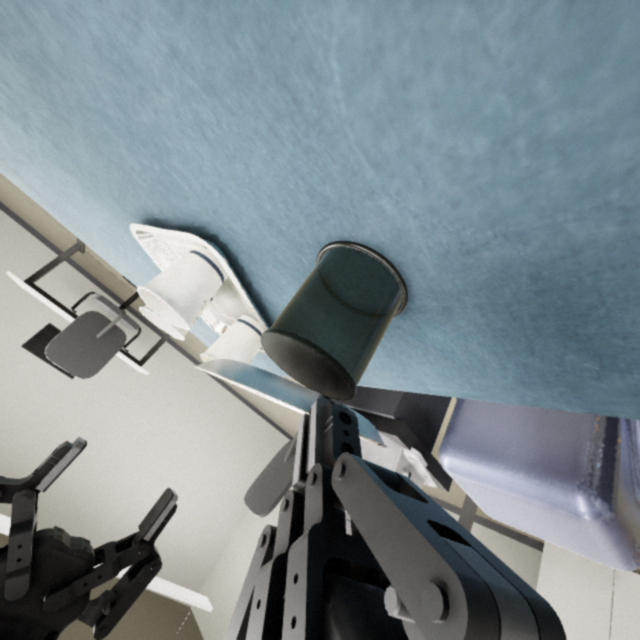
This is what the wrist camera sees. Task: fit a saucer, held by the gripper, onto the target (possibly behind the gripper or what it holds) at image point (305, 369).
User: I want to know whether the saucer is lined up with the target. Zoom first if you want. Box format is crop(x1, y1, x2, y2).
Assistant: crop(170, 270, 400, 500)
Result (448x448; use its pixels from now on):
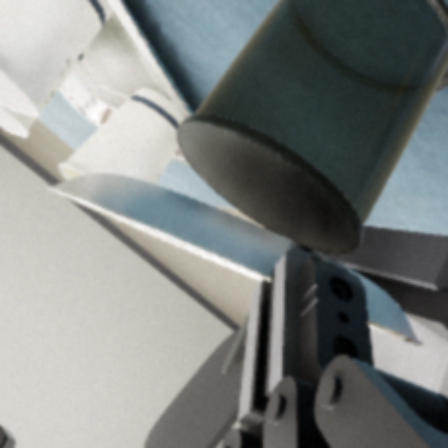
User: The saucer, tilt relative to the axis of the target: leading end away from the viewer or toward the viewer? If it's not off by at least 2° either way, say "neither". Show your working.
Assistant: If it were straight, the saucer would be seen about 76° from end-on
It's seen about 86° from end-on
Its rear end leans 86 - 76 = 10° away from the viewer, so its leading end points toward the viewer
Final answer: toward
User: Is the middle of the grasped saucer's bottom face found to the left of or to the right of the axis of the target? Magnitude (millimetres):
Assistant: right, 3.1 mm
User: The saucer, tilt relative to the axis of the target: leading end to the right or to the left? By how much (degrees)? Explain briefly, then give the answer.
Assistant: Leading end at (247, 232)
10 mm back along its center line: (236, 258)
If it were straight, that would be at (232, 255)
The difference has a component of 4.9 px to the right
At about 2.78 px/mm, that's 4.9 / 2.78 = 1.8 mm
Its rear end leans asin(1.8 / 10) = 10° that way, so its leading end points to the left
Final answer: left, 10°
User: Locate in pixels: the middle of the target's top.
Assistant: (263, 192)
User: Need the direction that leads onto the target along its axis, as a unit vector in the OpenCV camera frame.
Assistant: [0.51, -0.73, 0.45]
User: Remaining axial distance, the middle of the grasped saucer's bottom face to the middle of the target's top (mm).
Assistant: 18.8 mm
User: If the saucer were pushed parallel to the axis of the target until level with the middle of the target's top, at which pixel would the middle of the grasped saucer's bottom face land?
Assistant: (274, 191)
